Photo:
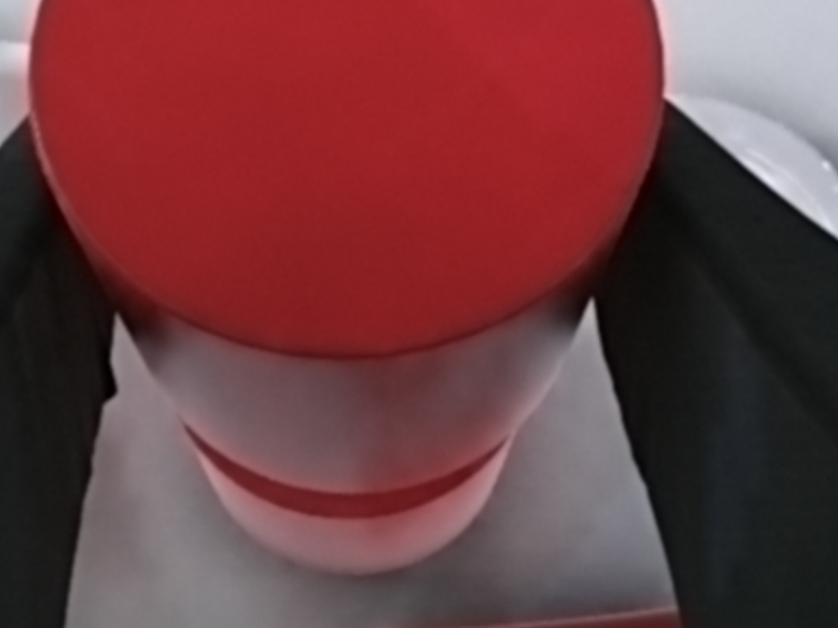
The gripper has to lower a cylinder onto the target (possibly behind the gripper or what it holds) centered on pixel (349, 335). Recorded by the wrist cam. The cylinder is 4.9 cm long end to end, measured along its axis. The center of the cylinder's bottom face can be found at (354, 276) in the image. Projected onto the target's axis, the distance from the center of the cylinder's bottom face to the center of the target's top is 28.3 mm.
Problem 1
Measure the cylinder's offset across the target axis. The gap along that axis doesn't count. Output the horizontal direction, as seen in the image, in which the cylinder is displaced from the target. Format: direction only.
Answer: right
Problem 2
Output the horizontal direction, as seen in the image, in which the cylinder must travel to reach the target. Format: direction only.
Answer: left
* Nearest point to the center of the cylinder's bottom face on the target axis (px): (345, 252)
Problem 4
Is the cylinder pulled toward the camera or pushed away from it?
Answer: pulled
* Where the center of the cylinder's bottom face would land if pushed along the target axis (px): (356, 356)
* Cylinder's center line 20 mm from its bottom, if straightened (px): (352, 199)
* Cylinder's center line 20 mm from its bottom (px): (351, 202)
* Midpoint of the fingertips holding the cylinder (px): (349, 200)
